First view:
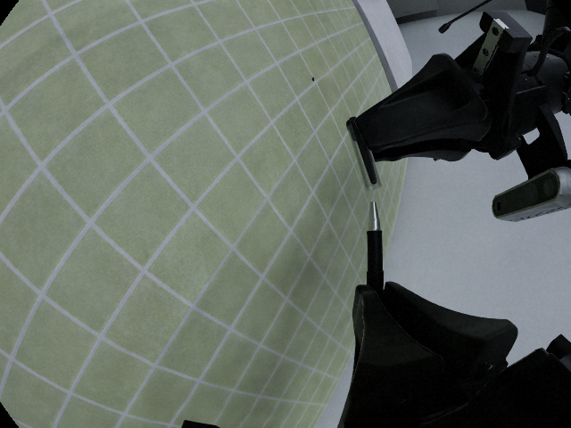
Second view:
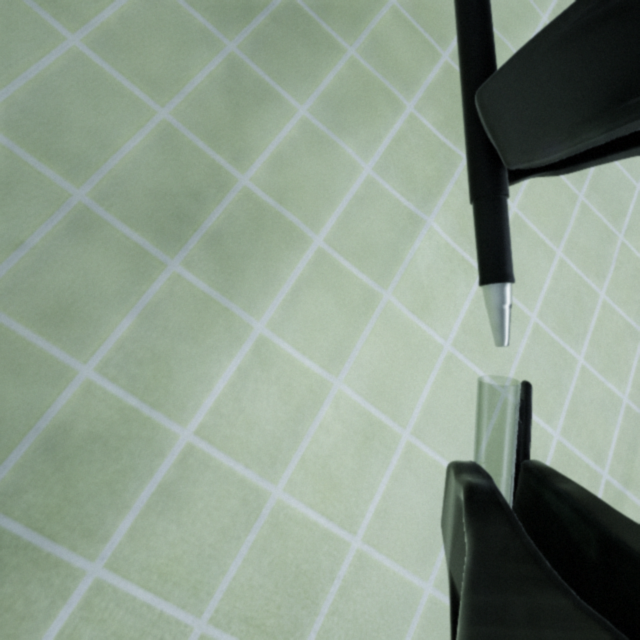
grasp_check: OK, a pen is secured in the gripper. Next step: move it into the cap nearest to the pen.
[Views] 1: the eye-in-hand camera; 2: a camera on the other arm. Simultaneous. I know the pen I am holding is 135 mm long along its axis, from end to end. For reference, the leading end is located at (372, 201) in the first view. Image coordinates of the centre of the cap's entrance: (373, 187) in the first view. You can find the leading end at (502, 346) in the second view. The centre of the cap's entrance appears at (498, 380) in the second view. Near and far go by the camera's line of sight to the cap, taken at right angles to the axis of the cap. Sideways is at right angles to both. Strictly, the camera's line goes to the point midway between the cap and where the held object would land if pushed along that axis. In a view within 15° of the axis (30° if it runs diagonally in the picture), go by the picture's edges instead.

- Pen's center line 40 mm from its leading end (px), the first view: (375, 277)
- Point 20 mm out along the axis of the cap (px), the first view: (383, 223)
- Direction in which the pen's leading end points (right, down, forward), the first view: [-0.02, -0.99, 0.10]
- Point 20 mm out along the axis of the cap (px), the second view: (503, 297)
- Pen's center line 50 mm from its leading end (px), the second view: (485, 148)
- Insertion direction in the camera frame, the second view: [-0.01, 0.99, 0.13]
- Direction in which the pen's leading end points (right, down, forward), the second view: [0.06, 1.00, -0.05]
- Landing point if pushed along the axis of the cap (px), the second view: (500, 377)
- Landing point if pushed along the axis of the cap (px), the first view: (369, 188)
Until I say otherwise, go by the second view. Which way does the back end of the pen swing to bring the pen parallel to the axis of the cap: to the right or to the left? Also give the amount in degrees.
Right, 8°
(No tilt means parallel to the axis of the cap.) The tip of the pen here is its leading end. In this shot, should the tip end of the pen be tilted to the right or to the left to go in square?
It should be tilted to the left.
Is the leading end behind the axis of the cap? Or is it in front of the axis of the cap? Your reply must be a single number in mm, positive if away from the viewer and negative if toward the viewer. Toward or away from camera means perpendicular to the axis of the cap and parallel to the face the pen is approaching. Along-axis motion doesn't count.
3.2
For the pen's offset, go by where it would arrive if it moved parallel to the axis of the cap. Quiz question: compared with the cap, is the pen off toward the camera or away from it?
Away from it
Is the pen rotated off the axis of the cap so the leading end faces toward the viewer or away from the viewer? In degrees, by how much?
Toward, 8°
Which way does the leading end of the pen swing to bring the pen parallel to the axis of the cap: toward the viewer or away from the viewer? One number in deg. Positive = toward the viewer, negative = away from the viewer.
-8
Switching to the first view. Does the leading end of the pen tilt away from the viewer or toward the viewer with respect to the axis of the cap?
Toward
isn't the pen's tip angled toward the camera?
yes
